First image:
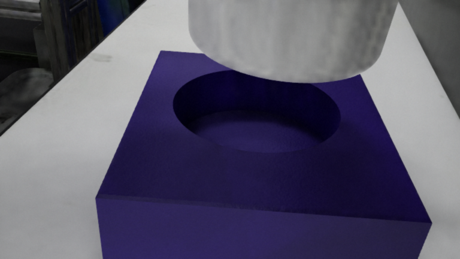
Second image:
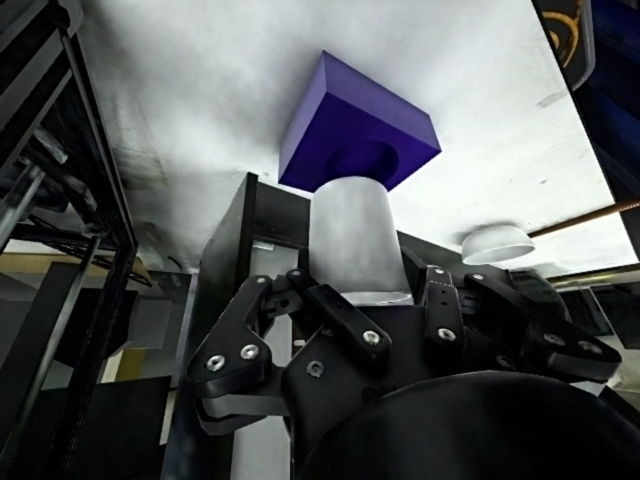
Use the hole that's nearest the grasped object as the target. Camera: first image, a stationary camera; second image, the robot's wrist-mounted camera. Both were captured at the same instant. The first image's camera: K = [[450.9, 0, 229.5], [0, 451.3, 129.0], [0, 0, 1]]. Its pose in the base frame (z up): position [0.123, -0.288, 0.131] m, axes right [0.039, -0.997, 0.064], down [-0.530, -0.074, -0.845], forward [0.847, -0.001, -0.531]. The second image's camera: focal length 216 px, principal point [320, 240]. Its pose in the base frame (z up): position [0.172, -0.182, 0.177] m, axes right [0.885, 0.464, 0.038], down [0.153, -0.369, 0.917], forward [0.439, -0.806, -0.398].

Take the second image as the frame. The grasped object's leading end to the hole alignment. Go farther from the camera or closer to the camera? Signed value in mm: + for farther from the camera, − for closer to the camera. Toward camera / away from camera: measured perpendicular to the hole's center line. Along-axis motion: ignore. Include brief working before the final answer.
The second image: leading end at [348, 198], hole at [360, 170]
The first image: leading end at [282, 45], hole at [256, 104]
Let g be the gap along the axis, d the offset away from the second image's camera, and s the offset to the right in the second image
s ≈ -12.9 mm
In the second image it looks 20.2 mm out along the axis: 0.77 g + 0.64 d + 0.03 s = 20.2
In the first image it looks 6.3 mm across the axis (right is positive): 0.72 d - 0.7 s = 6.3
Solving: g = 29.9 mm, d = -3.8 mm
Answer: 3.8

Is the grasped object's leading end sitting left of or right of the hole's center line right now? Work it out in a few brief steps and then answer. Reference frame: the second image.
Leading end at [348, 198], hole at [360, 170]
Gap along the axis ≈ 30.0 mm
Pushed straight in, it lands at [345, 170]
Its miss has a component of 14.8 px left
Scale that way ≈ 1.14 px/mm
Offset = 14.8 / 1.14 = 13.0 mm
Answer: Left

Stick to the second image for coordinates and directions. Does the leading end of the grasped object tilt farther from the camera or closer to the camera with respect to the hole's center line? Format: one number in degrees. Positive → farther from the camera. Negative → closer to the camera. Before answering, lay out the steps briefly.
If it were straight, the grasped object would be seen about 56° from end-on
It's seen about 57° from end-on
Its back end leans 57 - 56 = 1° farther from the camera, so its leading end points closer to the camera
Answer: -1

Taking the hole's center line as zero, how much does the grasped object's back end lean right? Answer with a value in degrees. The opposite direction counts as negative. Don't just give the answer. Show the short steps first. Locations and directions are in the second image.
Leading end at [348, 198]
50 mm back along its center line: [353, 255]
If it were straight, that would be at [354, 255]
The difference has a component of 1.4 px left
At about 1.36 px/mm, that's 1.4 / 1.36 = 1.0 mm
Its back end leans asin(1.0 / 50) = 1° that way, so its leading end points right
Answer: -1
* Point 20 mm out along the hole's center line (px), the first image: [261, 57]
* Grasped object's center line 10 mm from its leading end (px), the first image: [286, 16]
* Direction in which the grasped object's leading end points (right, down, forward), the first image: [-0.09, 0.84, 0.54]
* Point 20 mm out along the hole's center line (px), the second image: [362, 188]
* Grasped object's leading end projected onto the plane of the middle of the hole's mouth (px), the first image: [271, 121]

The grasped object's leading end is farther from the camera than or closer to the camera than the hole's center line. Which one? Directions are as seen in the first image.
Closer

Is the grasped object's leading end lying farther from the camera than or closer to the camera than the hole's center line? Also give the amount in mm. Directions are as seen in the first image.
11.7 mm closer
